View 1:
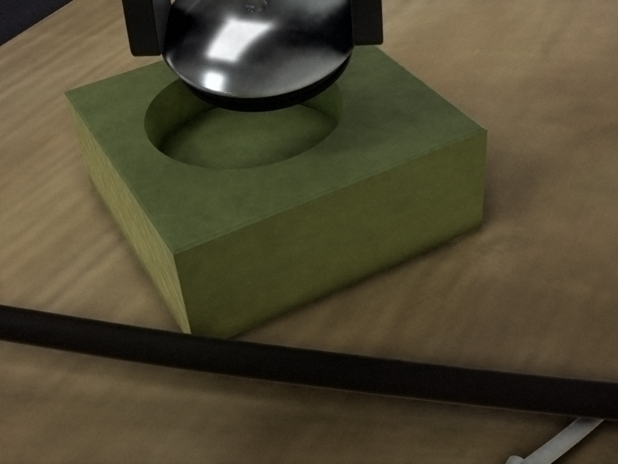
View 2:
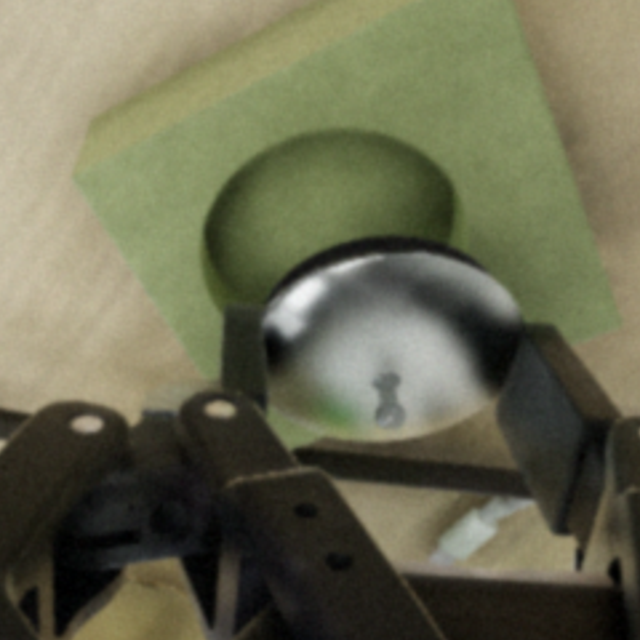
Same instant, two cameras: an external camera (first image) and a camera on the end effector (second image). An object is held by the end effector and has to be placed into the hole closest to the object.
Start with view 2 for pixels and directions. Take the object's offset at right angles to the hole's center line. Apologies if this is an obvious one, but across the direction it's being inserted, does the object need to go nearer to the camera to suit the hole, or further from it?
nearer
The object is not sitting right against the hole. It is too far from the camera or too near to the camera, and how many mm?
Too far from the camera, by 6.2 mm.
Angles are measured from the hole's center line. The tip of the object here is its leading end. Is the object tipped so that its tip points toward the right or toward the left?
Its tip points toward the right.
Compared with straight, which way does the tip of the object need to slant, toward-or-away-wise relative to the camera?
Away from the camera
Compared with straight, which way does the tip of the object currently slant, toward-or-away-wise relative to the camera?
Toward the camera
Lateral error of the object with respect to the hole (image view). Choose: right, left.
Right
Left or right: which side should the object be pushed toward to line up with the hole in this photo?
left
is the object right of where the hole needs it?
yes
